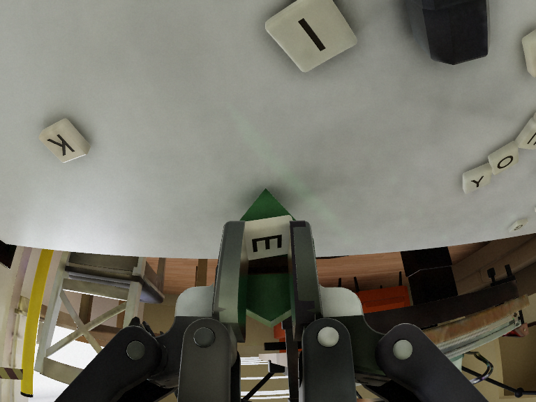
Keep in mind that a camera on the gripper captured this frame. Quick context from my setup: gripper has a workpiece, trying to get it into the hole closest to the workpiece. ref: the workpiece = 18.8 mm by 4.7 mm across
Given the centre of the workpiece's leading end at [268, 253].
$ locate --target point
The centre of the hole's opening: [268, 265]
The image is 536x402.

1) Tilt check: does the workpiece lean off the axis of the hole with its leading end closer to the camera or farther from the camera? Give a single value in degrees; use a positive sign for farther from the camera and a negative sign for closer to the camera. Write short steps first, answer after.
If it were straight, the workpiece would be seen about 21° from end-on
It's seen about 35° from end-on
Its tail end leans 35 - 21 = 14° farther from the camera, so its leading end points closer to the camera
So: -14

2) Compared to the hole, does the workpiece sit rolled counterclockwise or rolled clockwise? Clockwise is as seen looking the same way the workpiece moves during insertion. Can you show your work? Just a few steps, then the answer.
Across its leading end, its midline runs from [245, 256] to [291, 249]
Matched to the hole, that would run from [245, 254] to [291, 252]
So it's rolled about 9° counterclockwise
So: counterclockwise

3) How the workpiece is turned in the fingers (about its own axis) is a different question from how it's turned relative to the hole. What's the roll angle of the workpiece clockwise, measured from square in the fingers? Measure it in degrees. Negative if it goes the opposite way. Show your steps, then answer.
Across its leading end, its midline runs from [245, 256] to [291, 249]
Square in the fingers, that would run from [245, 253] to [291, 252]
So it's rolled about 11° counterclockwise
So: -11

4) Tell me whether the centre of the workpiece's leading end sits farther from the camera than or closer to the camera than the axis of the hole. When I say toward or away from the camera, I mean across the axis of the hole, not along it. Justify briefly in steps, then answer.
Leading end at [268, 253], hole at [268, 265]
Gap along the axis ≈ 2.8 mm
Pushed straight in, it lands at [268, 255]
Its miss has a component of 10.1 px farther from the camera
Scale that way ≈ 2.28 px/mm
Offset = 10.1 / 2.28 = 4.4 mm
So: farther

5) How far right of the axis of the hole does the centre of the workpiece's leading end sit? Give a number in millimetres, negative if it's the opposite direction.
0.4

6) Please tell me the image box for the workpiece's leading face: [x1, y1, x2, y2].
[244, 244, 292, 261]

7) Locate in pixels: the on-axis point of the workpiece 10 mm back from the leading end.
[267, 238]

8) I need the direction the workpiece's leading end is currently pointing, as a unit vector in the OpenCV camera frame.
[0.03, 0.72, 0.69]

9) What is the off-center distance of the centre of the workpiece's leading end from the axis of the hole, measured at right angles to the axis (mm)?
4.4
